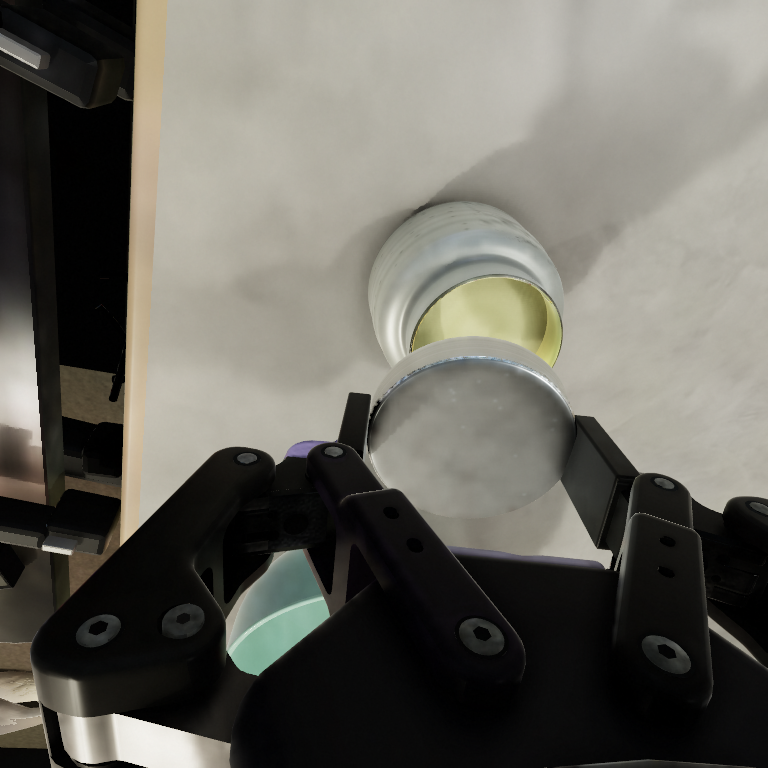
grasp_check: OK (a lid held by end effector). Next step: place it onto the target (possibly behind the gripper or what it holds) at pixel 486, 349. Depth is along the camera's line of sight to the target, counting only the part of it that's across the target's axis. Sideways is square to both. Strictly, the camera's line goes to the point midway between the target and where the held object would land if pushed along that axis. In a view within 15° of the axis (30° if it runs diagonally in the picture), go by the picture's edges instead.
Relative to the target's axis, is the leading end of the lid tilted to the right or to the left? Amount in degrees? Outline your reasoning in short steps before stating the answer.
Leading end at (467, 422)
10 mm back along its center line: (469, 441)
If it were straight, that would be at (475, 441)
The difference has a component of 5.1 px to the left
At about 3.25 px/mm, that's 5.1 / 3.25 = 1.6 mm
Its rear end leans asin(1.6 / 10) = 9° that way, so its leading end points to the right
Answer: right, 9°
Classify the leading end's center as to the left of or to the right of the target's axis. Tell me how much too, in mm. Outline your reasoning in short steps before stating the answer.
Leading end at (467, 422), target at (486, 349)
Gap along the axis ≈ 35.4 mm
Pushed straight on, it lands at (445, 366)
Its miss has a component of 44.6 px to the left
Scale that way ≈ 2.67 px/mm
Offset = 44.6 / 2.67 = 16.7 mm
Answer: left, 16.7 mm
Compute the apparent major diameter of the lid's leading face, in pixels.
199 px
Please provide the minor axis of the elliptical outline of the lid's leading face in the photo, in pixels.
157 px
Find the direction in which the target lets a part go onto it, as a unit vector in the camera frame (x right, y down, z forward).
[-0.10, -0.54, 0.84]
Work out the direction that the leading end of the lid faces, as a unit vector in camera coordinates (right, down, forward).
[0.07, -0.55, 0.83]
